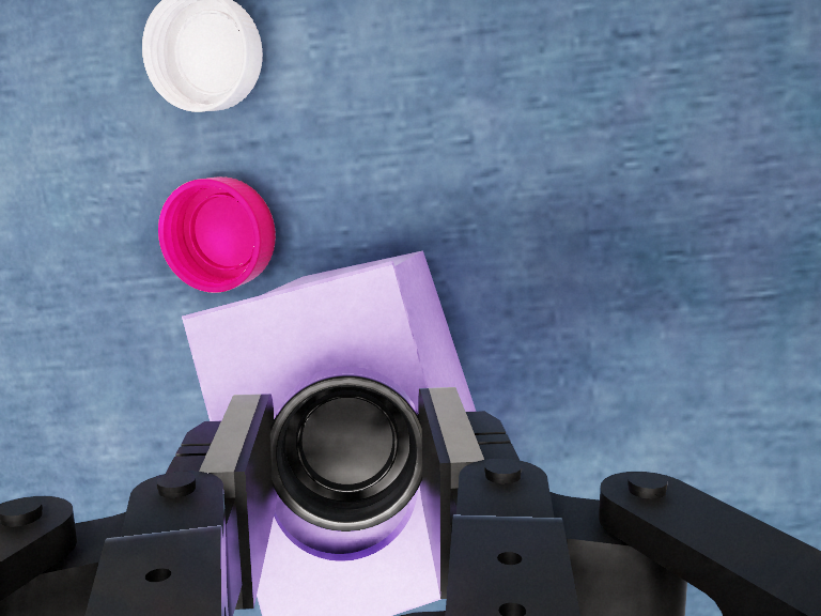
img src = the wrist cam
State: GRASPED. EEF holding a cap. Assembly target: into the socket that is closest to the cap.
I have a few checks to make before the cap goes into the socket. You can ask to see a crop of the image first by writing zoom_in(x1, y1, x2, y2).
zoom_in(140, 146, 610, 616)
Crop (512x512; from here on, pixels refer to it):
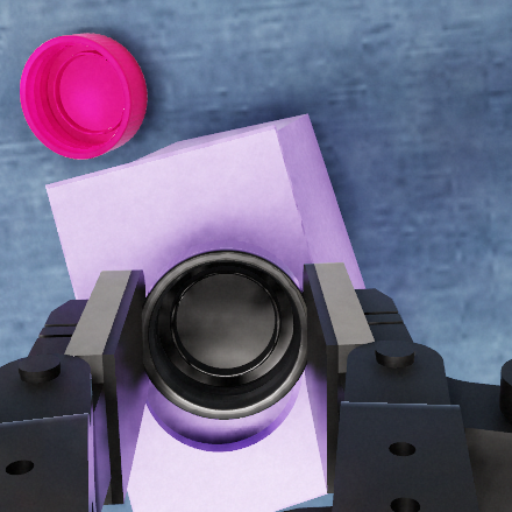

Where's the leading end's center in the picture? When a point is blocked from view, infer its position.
(225,318)

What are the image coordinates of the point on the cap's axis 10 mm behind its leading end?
(225,335)

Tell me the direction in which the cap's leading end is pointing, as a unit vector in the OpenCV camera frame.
[-0.07, -0.12, 0.99]

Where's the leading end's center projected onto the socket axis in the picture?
(224,373)

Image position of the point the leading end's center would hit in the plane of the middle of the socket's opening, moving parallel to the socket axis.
(223,316)

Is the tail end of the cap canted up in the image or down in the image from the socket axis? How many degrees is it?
11° down

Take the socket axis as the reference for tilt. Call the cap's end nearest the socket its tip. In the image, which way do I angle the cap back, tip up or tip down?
Tip down

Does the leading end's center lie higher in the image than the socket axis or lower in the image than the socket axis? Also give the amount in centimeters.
0.96 cm higher

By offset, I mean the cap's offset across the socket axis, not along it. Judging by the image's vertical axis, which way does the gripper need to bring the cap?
Down

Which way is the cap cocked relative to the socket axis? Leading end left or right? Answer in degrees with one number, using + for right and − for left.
4
